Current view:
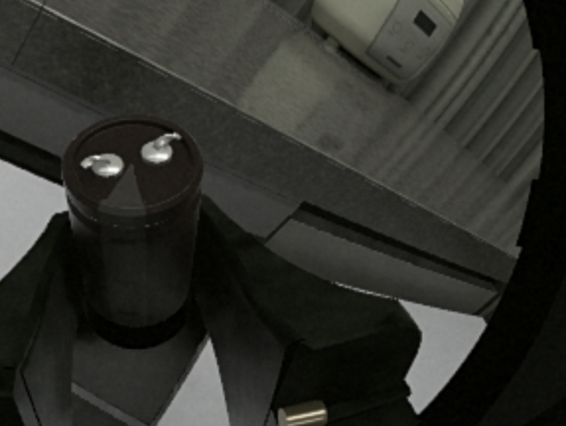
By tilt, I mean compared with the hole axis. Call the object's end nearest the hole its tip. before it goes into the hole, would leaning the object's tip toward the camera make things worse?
yes
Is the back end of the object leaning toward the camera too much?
No
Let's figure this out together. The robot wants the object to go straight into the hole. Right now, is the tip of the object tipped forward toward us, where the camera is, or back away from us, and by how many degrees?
Forward toward us, 7 degrees.
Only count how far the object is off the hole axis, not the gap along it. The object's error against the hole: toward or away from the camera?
Away
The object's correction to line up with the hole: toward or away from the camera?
Toward
